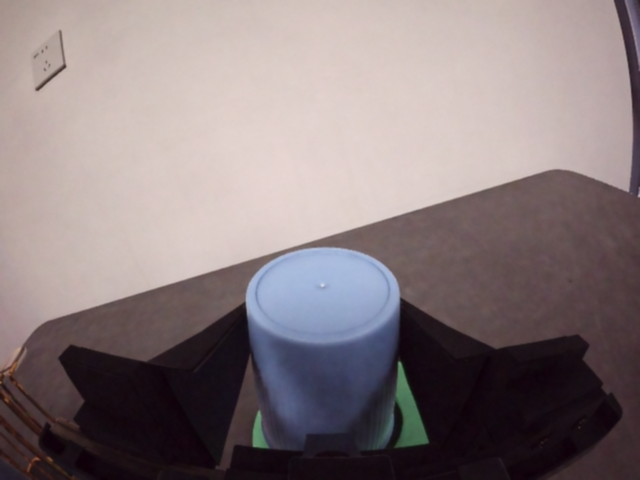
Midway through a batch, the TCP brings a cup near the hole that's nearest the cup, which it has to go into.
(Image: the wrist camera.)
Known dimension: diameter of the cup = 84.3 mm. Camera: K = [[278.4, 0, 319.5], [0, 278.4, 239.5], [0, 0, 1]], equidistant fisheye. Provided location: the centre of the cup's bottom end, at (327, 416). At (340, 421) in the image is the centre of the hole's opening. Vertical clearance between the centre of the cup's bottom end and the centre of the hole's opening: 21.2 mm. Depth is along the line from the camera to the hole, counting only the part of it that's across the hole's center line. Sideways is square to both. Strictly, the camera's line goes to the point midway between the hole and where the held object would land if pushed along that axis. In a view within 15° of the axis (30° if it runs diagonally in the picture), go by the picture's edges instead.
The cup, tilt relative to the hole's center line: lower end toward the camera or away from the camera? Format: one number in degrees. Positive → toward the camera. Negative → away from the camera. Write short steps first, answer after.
Lower end at (327, 416)
50 mm back along its center line: (325, 374)
If it were straight, that would be at (304, 373)
The difference has a component of 8.0 px toward the camera
At about 1.47 px/mm, that's 8.0 / 1.47 = 5.4 mm
Its upper end leans asin(5.4 / 50) = 6° that way, so its lower end points away from the camera
Answer: -6
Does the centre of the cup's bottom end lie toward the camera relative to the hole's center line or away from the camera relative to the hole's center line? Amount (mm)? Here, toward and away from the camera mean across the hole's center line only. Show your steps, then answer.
Lower end at (327, 416), hole at (340, 421)
Gap along the axis ≈ 21.2 mm
Pushed straight in, it lands at (334, 429)
Its miss has a component of 5.0 px toward the camera
Scale that way ≈ 1.19 px/mm
Offset = 5.0 / 1.19 = 4.2 mm
Answer: Toward, 4.2 mm
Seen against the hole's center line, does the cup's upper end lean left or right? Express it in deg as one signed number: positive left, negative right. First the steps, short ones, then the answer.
Lower end at (327, 416)
50 mm back along its center line: (325, 374)
If it were straight, that would be at (304, 373)
The difference has a component of 18.6 px right
At about 1.96 px/mm, that's 18.6 / 1.96 = 9.5 mm
Its upper end leans asin(9.5 / 50) = 11° that way, so its lower end points left
Answer: -11
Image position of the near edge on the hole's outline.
(367, 470)
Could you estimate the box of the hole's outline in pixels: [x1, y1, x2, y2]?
[281, 373, 402, 477]
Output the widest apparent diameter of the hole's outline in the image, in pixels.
123 px
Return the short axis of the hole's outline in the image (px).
101 px
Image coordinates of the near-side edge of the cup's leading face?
(354, 471)
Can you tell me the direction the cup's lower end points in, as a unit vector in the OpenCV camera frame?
[0.04, 0.89, 0.46]
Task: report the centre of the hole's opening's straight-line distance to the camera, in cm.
20.9 cm
